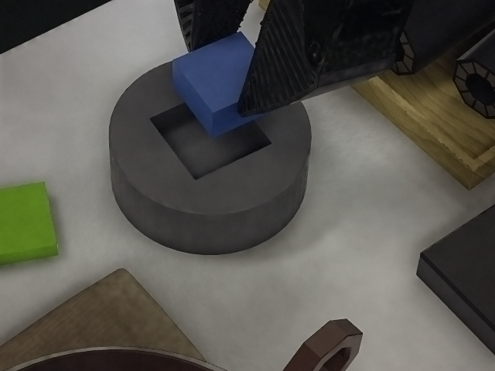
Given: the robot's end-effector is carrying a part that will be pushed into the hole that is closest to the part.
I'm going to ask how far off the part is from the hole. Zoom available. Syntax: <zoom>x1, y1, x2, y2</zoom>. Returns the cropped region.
<zoom>70, 0, 340, 270</zoom>
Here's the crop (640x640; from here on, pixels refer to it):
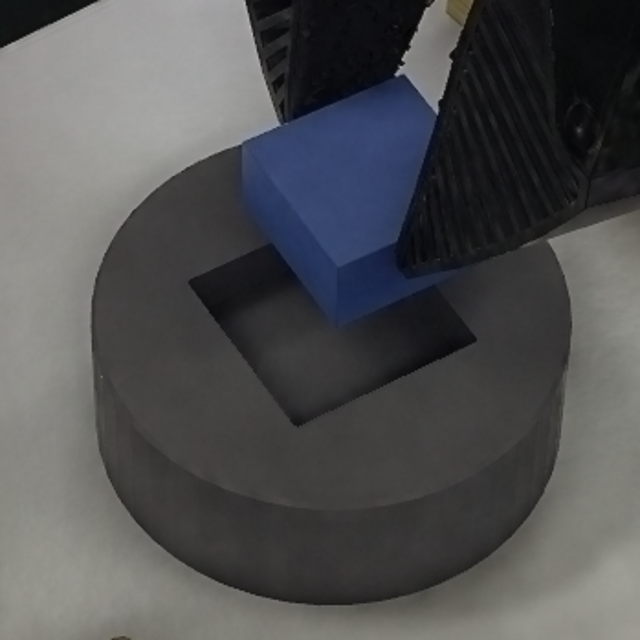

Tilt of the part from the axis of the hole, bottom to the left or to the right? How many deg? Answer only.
0°

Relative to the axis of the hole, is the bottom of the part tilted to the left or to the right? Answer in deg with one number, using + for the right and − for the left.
0
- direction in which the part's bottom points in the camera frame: [-0.03, 0.61, 0.79]

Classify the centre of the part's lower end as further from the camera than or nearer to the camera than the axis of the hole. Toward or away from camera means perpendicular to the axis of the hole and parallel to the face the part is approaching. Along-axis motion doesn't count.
further

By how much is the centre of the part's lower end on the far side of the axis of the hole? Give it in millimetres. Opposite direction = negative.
11

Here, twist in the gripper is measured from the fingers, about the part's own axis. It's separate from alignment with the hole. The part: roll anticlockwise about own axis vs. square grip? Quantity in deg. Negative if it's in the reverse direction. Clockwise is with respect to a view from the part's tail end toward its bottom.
-1
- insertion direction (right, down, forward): [-0.04, 0.59, 0.80]
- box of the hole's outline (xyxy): [186, 199, 478, 427]
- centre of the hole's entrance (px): (331, 310)
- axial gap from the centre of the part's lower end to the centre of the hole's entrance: 3 mm
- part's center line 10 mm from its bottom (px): (371, 178)
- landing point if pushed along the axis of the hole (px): (368, 245)

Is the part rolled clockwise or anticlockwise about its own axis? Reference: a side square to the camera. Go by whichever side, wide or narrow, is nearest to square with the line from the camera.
anticlockwise
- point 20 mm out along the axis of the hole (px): (334, 209)
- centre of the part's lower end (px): (369, 230)

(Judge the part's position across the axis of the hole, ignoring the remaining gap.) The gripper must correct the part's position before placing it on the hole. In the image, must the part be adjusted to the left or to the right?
To the left
